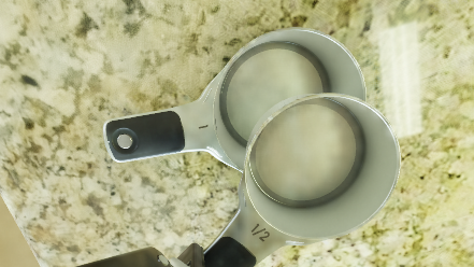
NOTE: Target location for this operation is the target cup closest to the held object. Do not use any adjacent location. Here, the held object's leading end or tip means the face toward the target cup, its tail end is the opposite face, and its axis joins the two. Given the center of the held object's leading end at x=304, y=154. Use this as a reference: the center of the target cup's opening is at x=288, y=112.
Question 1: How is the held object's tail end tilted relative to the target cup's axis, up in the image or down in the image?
Up
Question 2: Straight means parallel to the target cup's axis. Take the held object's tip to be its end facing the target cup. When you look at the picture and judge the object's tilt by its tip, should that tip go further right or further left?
The tip should go further left.
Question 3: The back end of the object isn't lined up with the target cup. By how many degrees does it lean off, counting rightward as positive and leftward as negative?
-2°
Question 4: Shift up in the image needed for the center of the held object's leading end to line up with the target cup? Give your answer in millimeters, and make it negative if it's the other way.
22
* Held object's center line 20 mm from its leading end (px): x=313, y=164
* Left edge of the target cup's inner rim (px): x=213, y=112
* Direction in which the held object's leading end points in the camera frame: [0.06, -0.34, 0.94]
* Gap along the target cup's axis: 8 mm
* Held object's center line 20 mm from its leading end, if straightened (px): x=314, y=165
